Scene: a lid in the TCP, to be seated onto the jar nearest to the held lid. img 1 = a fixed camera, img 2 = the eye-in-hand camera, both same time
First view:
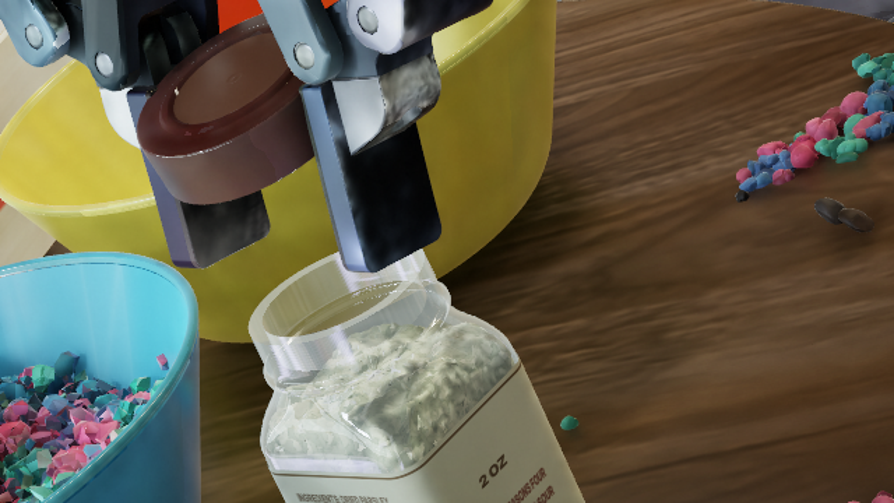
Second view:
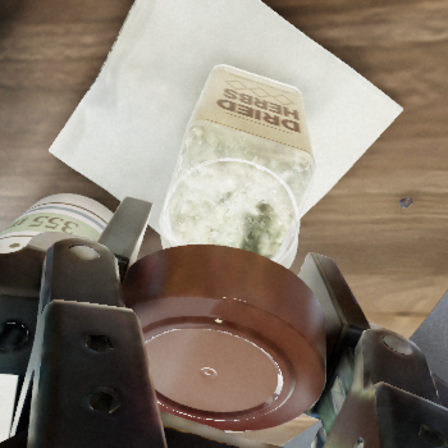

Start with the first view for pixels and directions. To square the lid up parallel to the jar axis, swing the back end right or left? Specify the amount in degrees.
Right, 7.1°
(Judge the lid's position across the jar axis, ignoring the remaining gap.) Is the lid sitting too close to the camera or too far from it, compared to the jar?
Too far
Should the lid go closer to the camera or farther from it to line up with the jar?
Closer
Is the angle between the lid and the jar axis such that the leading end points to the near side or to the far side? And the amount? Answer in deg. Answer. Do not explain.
Far side, 7.1°
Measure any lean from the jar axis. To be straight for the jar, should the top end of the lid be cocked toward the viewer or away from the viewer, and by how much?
Away from the viewer, 7.1°
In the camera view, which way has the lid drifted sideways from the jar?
To the right
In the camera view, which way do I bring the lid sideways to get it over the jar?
To the left
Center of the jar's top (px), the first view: (336,291)
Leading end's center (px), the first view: (266,127)
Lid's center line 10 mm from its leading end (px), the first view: (240,88)
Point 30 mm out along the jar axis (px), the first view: (273,161)
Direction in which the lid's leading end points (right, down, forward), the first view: [0.47, 0.73, 0.49]
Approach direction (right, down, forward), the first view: [0.39, 0.84, 0.38]
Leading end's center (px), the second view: (216,321)
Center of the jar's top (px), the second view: (228,240)
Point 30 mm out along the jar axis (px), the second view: (218,312)
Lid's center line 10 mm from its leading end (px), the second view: (209,362)
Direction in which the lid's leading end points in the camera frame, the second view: [0.14, -0.60, 0.79]
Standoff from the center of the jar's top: 36.1 mm
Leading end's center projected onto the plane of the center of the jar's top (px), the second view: (228,231)
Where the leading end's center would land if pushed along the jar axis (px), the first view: (341,284)
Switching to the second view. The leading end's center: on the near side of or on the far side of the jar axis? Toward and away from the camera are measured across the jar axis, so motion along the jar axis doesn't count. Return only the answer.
Near side
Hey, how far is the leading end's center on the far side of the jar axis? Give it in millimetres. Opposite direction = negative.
-2.6
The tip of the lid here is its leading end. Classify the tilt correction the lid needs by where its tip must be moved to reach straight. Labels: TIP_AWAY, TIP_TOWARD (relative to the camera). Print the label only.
TIP_AWAY
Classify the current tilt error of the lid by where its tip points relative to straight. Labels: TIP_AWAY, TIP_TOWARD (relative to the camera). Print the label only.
TIP_TOWARD
